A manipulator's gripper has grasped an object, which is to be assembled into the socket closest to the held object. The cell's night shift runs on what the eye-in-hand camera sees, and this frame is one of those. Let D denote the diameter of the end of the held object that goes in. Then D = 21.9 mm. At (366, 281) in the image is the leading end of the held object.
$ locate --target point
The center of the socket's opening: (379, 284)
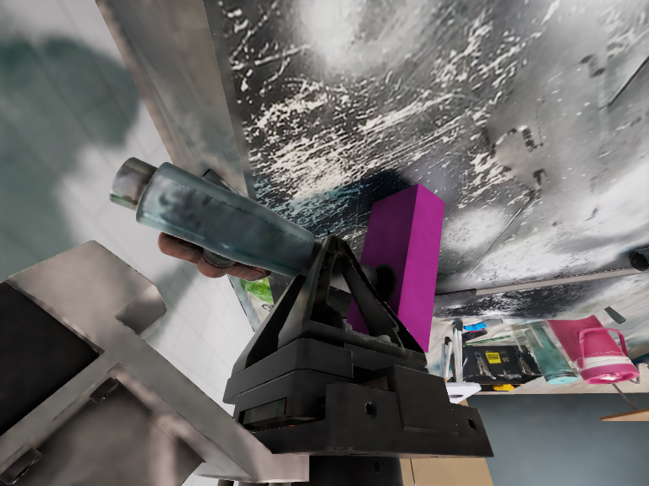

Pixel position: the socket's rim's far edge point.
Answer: (368, 279)
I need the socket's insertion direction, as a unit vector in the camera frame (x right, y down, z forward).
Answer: [0.81, 0.39, 0.43]
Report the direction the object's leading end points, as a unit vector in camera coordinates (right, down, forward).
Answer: [0.82, 0.38, 0.43]
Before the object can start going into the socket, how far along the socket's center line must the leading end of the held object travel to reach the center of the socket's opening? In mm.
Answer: 4.7 mm
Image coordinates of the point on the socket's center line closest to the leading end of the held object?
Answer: (374, 282)
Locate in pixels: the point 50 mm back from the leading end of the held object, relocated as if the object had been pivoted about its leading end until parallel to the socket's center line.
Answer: (303, 254)
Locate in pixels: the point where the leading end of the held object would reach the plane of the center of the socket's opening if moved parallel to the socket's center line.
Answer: (371, 284)
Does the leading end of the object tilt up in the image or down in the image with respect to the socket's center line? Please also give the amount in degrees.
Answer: up, 1 degree
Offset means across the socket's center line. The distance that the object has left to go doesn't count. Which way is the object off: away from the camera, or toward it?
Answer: away
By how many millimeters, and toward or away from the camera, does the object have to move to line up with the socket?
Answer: 8.3 mm toward the camera.
